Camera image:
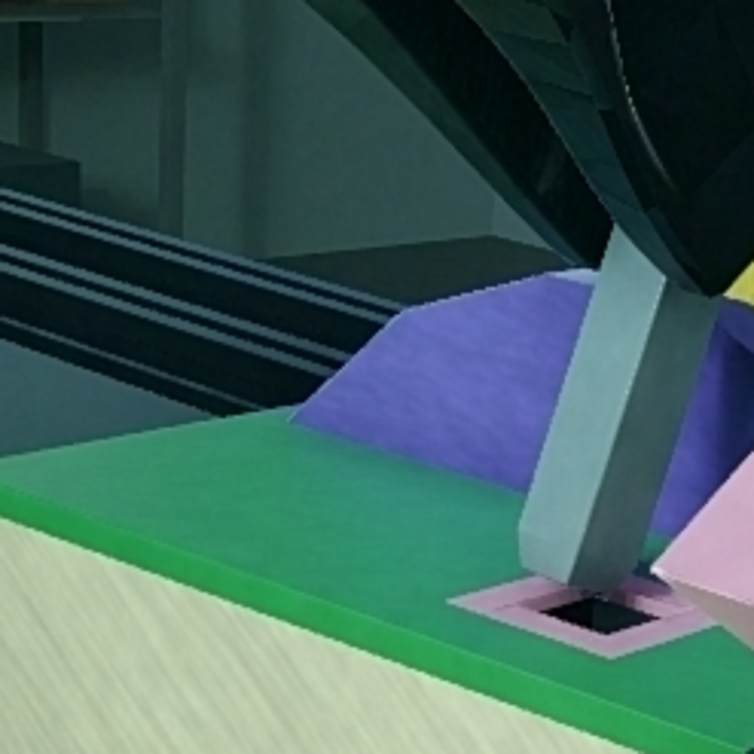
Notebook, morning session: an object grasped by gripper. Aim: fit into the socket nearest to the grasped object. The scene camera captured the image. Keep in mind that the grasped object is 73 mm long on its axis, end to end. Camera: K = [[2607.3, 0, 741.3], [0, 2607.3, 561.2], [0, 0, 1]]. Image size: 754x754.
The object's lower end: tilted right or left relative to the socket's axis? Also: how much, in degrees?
left, 14°
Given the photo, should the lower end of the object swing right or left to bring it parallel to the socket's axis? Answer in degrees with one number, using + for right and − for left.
14
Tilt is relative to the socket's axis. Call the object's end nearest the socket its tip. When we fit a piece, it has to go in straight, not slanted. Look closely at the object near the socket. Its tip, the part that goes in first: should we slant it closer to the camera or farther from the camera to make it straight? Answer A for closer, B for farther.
B
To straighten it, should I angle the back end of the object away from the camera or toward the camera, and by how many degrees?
Toward the camera, 13 degrees
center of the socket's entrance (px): (599, 607)
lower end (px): (566, 582)
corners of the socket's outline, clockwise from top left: (518, 604), (594, 582), (680, 610), (605, 633)
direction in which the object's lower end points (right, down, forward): [-0.31, 0.95, 0.05]
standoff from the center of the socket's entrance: 1.7 mm
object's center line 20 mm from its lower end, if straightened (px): (577, 405)
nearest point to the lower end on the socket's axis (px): (600, 592)
